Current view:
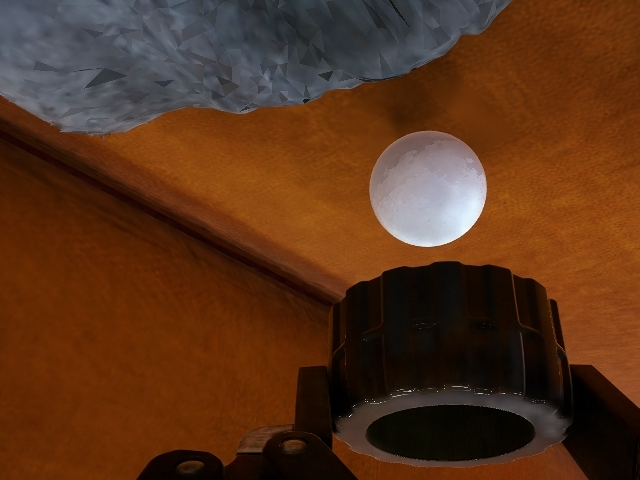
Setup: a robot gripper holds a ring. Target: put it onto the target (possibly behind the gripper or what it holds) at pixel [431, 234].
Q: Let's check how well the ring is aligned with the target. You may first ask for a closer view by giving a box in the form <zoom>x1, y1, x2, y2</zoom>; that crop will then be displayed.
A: <zoom>230, 120, 590, 480</zoom>
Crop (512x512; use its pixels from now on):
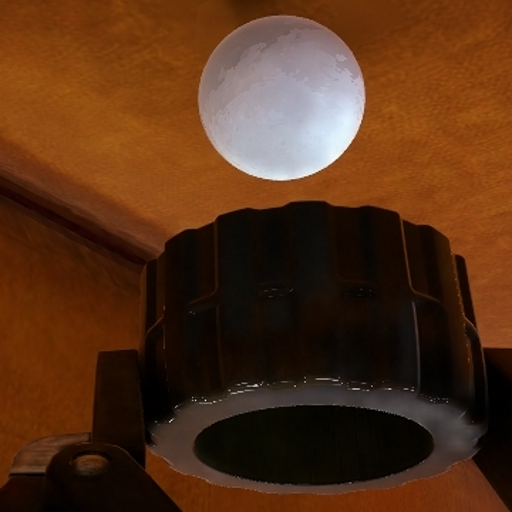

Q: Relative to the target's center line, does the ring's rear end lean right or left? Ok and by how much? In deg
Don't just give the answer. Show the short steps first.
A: Leading end at (298,286)
30 mm back along its center line: (310,439)
If it were straight, that would be at (311,440)
The difference has a component of 1.5 px left
At about 5.87 px/mm, that's 1.5 / 5.87 = 0.3 mm
Its rear end leans asin(0.3 / 30) = 1° that way, so its leading end points right
Final answer: 1 deg left

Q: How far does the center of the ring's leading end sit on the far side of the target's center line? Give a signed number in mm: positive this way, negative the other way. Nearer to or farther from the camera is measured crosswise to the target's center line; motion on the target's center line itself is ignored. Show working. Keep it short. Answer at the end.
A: Leading end at (298,286), target at (285,163)
Gap along the axis ≈ 31.4 mm
Pushed straight on, it lands at (287,156)
Its miss has a component of 7.1 px closer to the camera
Scale that way ≈ 2.74 px/mm
Offset = 7.1 / 2.74 = 2.6 mm
Final answer: -2.6
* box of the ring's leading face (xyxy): [140, 197, 465, 353]
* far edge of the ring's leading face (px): (304,353)
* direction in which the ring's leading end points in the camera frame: [0.05, -0.81, 0.59]
